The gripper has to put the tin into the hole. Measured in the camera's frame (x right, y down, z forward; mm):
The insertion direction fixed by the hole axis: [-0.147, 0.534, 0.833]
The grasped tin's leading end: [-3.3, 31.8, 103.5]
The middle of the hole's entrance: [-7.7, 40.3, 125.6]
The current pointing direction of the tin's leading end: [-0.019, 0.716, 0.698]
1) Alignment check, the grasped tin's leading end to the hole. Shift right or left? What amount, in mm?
0.9 mm left
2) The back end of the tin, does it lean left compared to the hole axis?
yes
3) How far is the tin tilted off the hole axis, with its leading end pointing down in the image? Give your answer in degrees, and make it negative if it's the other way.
13
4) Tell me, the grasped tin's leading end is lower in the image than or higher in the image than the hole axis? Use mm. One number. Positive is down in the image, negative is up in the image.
4.7
